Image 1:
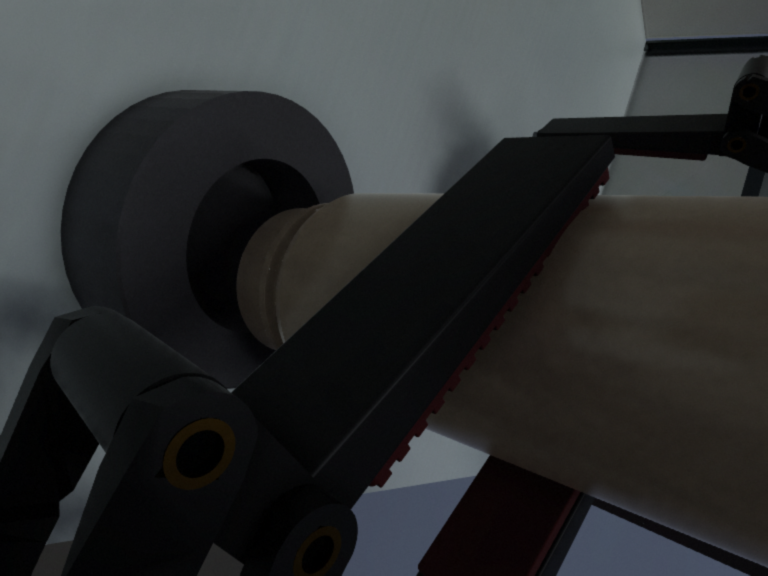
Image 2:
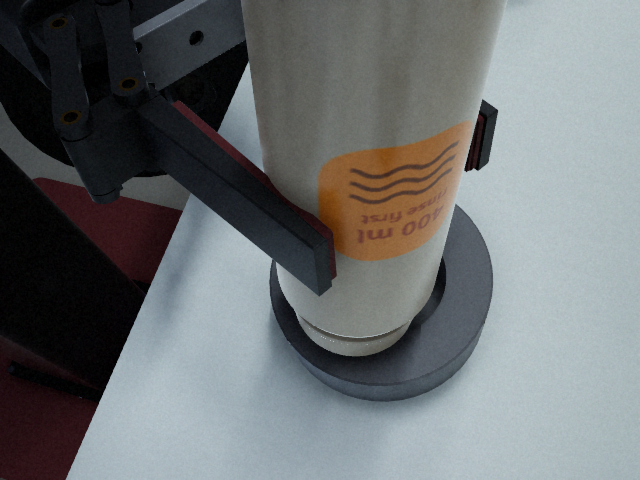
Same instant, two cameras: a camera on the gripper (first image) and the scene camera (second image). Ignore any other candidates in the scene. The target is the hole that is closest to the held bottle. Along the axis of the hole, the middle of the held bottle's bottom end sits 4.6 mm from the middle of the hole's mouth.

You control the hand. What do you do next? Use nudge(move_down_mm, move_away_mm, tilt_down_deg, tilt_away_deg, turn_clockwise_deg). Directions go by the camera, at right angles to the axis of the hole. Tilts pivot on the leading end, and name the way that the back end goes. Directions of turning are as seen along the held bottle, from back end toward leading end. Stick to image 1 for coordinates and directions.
nudge(-6.8, -14.5, 4, 9, 0)
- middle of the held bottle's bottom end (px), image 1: (300, 281)
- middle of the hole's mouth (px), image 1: (264, 248)
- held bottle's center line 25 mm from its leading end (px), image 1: (352, 291)
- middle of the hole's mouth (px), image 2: (379, 274)
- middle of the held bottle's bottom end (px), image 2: (354, 301)
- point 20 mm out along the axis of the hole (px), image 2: (376, 255)
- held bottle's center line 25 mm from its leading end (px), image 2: (356, 269)
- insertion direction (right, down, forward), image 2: [0.12, 0.41, 0.90]
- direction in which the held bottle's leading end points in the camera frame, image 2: [0.01, 0.53, 0.84]
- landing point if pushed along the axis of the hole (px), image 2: (355, 304)
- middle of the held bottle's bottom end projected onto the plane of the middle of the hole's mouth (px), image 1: (290, 278)
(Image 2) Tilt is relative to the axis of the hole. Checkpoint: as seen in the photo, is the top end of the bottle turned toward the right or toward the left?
right
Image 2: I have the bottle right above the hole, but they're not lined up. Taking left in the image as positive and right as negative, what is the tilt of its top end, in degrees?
-6.7°
